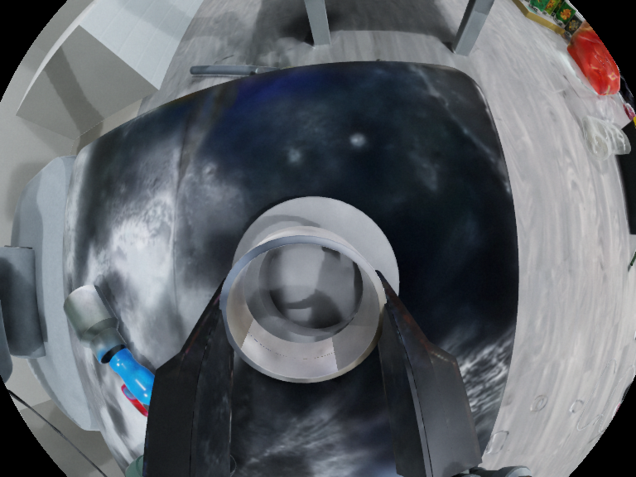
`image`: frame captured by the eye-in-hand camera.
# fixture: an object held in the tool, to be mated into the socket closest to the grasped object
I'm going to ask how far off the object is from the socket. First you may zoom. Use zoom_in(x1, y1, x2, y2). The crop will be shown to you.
zoom_in(200, 200, 400, 400)
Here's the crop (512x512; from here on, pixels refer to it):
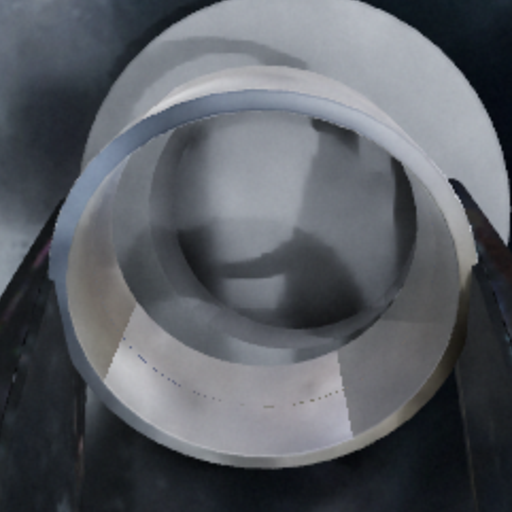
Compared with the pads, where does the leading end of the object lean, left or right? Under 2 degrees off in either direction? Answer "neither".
neither
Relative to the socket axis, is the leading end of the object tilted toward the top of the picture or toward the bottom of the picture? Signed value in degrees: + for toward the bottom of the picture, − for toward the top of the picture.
-13.4
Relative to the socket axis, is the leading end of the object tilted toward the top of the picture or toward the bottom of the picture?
Up
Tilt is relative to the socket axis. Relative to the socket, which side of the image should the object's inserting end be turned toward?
Right
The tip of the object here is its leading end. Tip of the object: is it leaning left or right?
Left.
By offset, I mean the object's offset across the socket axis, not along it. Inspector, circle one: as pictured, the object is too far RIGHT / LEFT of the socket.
Right
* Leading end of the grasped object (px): (264, 236)
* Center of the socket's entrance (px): (280, 215)
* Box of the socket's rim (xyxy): [149, 74, 422, 349]
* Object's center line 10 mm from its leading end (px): (263, 269)
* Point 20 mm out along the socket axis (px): (253, 232)
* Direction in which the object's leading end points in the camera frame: [-0.05, -0.16, 0.99]
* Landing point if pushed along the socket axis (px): (291, 217)
